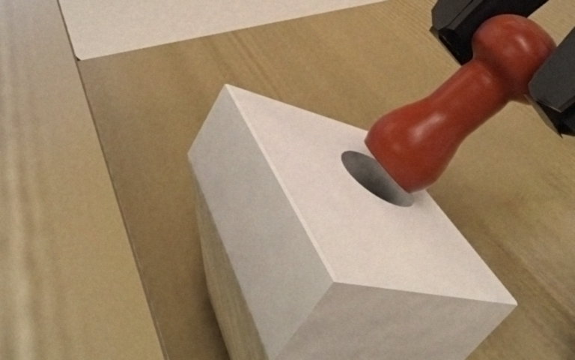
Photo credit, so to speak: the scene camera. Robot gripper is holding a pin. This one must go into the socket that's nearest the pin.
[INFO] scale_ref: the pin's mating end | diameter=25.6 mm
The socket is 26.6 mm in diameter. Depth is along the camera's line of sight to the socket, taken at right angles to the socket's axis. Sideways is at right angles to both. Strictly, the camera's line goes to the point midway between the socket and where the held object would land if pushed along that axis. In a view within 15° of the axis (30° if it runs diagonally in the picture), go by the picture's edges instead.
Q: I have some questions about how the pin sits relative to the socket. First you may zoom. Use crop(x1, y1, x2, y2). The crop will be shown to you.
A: crop(245, 0, 575, 330)
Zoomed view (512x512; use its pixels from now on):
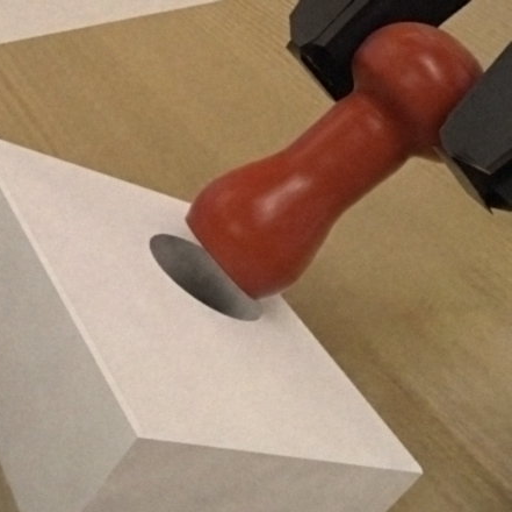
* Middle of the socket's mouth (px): (206,276)
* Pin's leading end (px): (219,259)
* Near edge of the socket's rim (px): (191,296)
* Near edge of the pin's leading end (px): (218,266)
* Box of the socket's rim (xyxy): [149, 234, 262, 321]
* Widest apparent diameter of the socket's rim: 135 px
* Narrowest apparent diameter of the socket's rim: 46 px
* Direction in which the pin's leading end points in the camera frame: [-0.74, 0.64, 0.22]
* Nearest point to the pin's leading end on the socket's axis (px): (218,259)
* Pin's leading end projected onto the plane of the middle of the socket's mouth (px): (207,276)
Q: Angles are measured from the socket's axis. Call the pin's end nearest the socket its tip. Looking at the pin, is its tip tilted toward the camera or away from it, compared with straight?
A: toward
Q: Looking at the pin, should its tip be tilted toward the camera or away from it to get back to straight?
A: away
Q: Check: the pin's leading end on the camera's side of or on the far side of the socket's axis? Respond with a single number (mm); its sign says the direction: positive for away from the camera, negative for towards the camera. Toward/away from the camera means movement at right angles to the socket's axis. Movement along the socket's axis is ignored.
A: -0.1
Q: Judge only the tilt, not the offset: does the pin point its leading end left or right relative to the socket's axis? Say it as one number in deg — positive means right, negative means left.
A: -14
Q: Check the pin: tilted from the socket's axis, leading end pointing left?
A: Yes
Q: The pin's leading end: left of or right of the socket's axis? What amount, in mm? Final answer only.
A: 0.2 mm right
